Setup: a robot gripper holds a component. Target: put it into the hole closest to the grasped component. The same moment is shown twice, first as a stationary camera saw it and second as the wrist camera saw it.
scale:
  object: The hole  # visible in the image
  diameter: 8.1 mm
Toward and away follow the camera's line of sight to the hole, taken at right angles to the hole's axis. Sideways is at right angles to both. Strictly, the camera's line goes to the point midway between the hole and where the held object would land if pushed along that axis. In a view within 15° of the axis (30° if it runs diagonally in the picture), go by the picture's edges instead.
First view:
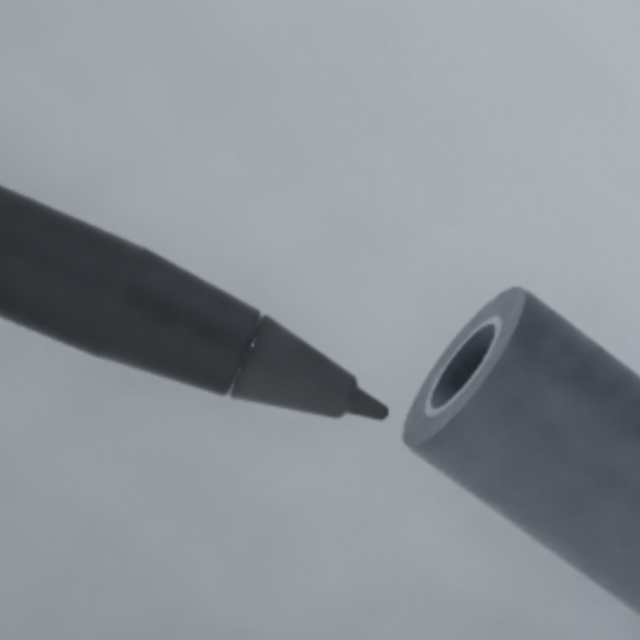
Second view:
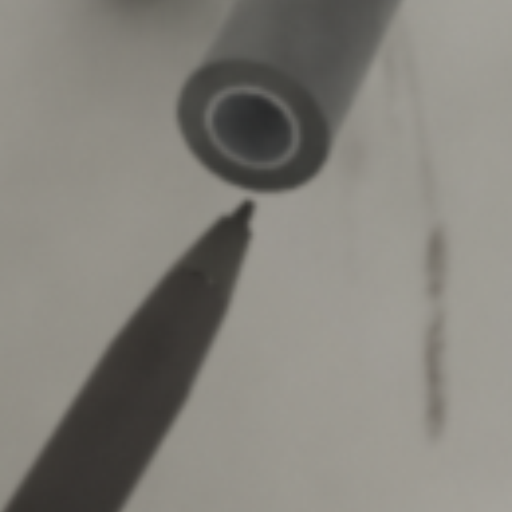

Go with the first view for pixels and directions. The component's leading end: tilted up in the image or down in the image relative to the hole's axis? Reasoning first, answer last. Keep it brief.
Leading end at [388, 415]
30 mm back along its center line: [21, 261]
If it were straight, that would be at [65, 181]
The difference has a component of 92.7 px down in the image
At about 13.43 px/mm, that's 92.7 / 13.43 = 6.9 mm
Its tail end leans asin(6.9 / 30) = 13° that way, so its leading end points up in the image
Answer: up
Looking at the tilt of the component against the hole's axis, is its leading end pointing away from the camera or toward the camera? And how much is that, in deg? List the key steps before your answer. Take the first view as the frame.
If it were straight, the component would be seen about 76° from end-on
It's seen about 85° from end-on
Its tail end leans 85 - 76 = 9° away from the camera, so its leading end points toward the camera
Answer: toward, 9°
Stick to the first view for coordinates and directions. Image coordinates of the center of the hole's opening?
[462, 366]
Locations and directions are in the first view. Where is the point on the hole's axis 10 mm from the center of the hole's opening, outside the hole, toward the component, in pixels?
[361, 290]
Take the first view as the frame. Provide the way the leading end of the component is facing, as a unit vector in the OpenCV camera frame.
[0.91, 0.37, 0.18]
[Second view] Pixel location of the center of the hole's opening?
[252, 128]
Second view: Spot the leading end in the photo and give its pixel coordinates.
[251, 200]
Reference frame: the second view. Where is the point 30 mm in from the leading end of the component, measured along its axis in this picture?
[104, 442]
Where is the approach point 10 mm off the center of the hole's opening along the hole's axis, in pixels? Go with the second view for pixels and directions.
[218, 191]
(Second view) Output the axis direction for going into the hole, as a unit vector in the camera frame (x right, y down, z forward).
[0.33, -0.71, 0.62]
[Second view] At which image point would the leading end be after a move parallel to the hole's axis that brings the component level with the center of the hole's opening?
[260, 183]
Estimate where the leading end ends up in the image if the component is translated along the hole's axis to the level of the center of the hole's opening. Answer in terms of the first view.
[416, 435]
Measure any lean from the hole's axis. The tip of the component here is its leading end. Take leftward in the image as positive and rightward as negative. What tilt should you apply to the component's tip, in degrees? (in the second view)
4°
